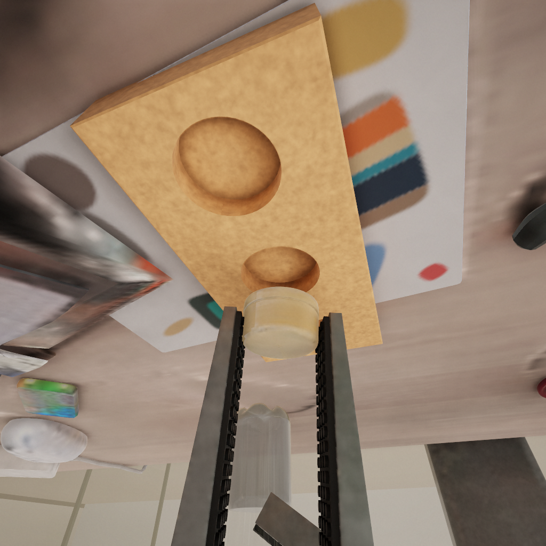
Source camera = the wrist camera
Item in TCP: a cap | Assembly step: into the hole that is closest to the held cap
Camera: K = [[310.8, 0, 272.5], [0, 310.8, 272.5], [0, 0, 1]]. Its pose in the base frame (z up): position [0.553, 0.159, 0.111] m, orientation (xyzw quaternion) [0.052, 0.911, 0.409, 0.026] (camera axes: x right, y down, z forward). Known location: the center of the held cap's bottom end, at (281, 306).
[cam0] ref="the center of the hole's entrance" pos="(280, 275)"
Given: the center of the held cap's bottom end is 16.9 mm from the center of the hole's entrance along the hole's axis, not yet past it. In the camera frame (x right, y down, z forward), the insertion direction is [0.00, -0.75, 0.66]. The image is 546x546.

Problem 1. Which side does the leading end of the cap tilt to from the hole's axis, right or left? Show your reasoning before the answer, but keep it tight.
Leading end at (281, 306)
10 mm back along its center line: (280, 328)
If it were straight, that would be at (281, 327)
The difference has a component of 1.3 px left
At about 2.58 px/mm, that's 1.3 / 2.58 = 0.5 mm
Its rear end leans asin(0.5 / 10) = 3° that way, so its leading end points right
=> Right

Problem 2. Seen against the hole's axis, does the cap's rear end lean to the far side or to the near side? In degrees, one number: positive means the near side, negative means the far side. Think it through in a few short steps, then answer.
Leading end at (281, 306)
10 mm back along its center line: (280, 328)
If it were straight, that would be at (281, 327)
The difference has a component of 1.3 px to the far side
At about 1.37 px/mm, that's 1.3 / 1.37 = 0.9 mm
Its rear end leans asin(0.9 / 10) = 5° that way, so its leading end points to the near side
=> -5

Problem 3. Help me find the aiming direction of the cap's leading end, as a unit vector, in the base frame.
[-0.06, -0.09, -0.99]

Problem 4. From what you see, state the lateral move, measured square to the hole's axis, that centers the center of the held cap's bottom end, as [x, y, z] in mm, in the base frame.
[0.2, 0.0, 0.0]
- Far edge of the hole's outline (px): (280, 298)
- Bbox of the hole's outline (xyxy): [240, 246, 319, 298]
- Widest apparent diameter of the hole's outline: 79 px
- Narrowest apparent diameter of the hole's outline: 52 px
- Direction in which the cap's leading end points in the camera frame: [0.05, -0.81, 0.59]
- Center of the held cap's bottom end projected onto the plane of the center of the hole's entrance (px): (280, 275)
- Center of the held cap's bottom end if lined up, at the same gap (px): (280, 306)
